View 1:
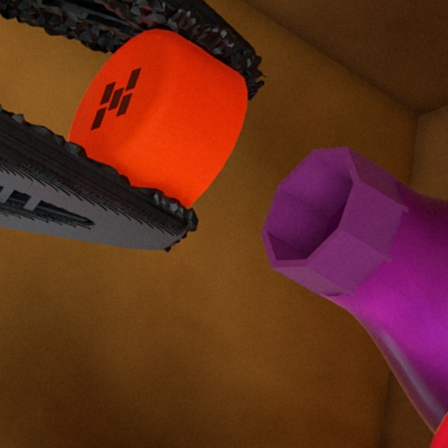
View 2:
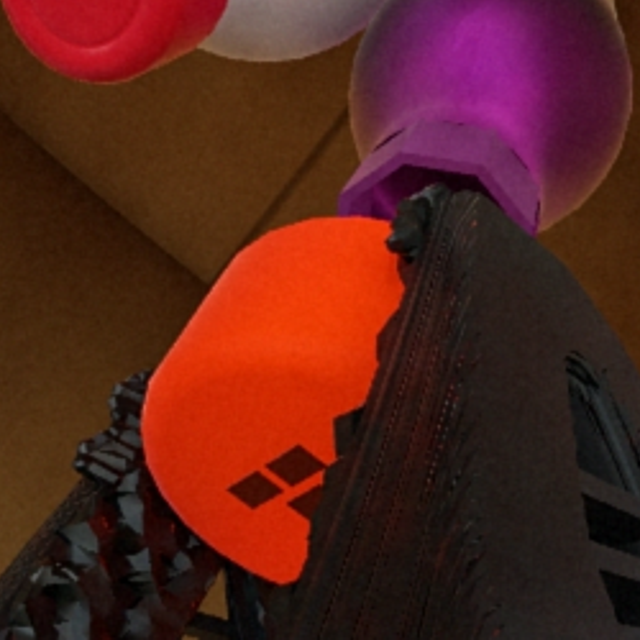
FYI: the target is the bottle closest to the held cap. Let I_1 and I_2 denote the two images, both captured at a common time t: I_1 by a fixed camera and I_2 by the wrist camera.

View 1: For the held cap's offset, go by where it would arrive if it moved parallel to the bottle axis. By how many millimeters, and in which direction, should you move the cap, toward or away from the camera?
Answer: 2.9 mm away from the camera
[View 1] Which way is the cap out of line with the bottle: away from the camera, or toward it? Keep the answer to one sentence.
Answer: It is out of line toward the camera.
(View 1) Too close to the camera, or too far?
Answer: Too close.
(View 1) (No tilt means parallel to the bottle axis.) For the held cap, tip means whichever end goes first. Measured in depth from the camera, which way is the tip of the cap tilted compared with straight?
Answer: Toward the camera
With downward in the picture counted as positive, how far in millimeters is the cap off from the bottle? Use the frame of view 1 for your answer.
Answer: +1.5 mm
